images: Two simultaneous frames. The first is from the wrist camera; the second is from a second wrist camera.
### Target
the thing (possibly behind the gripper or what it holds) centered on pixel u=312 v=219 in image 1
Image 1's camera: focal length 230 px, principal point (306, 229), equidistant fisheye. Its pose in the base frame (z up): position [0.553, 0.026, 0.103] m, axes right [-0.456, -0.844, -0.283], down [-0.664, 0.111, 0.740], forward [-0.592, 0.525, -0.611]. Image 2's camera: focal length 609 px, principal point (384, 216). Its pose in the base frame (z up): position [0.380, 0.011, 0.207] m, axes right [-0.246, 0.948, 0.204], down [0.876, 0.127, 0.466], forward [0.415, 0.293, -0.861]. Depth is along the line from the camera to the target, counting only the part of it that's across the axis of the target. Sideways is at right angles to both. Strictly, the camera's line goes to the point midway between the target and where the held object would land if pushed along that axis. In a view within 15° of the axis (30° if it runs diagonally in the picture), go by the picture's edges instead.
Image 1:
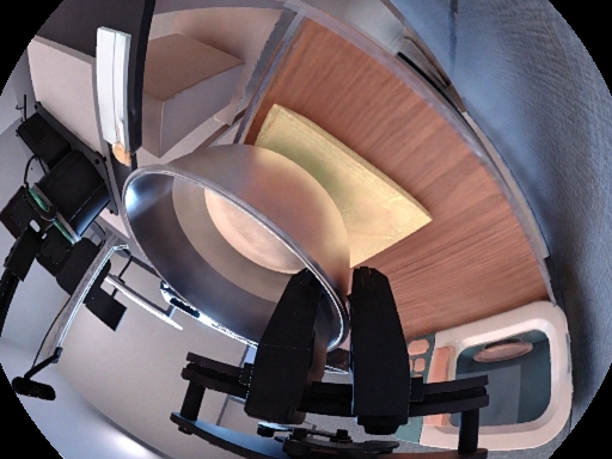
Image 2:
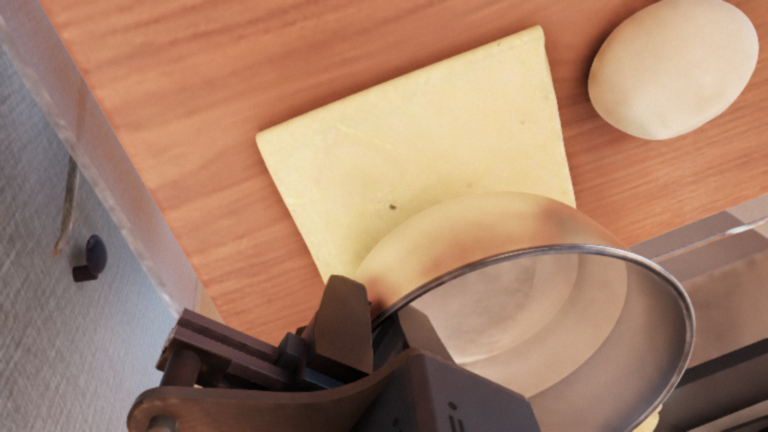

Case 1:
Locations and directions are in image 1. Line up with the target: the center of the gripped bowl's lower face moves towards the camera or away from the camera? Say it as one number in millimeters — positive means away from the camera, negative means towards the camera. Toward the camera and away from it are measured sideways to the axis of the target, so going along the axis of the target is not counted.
+4.9
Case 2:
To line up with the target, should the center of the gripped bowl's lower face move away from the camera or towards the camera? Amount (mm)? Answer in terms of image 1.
4.9 mm away
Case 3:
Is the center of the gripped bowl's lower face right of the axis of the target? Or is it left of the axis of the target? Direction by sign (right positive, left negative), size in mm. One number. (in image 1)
-26.1
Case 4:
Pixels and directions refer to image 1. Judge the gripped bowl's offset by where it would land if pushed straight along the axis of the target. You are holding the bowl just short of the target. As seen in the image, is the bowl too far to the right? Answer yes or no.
No
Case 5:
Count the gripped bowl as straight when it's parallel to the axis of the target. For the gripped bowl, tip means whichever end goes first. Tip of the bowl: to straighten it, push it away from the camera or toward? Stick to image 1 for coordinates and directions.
Toward
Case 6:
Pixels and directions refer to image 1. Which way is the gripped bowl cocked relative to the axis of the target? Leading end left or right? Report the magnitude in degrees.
6° right
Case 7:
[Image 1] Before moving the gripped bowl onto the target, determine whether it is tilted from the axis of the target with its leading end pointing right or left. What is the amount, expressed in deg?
6° right
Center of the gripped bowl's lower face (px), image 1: (264, 221)
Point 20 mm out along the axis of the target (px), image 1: (303, 244)
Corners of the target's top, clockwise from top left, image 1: (276, 105), (435, 220), (331, 279), (225, 220)
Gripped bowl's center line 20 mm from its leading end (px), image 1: (245, 245)
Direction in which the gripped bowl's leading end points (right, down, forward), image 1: [0.35, -0.64, 0.69]
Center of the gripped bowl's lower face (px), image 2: (470, 287)
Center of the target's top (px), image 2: (438, 206)
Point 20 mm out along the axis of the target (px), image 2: (453, 231)
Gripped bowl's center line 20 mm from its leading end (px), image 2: (486, 326)
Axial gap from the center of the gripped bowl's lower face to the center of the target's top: 20.1 mm
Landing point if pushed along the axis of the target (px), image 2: (454, 259)
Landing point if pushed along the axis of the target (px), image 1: (277, 197)
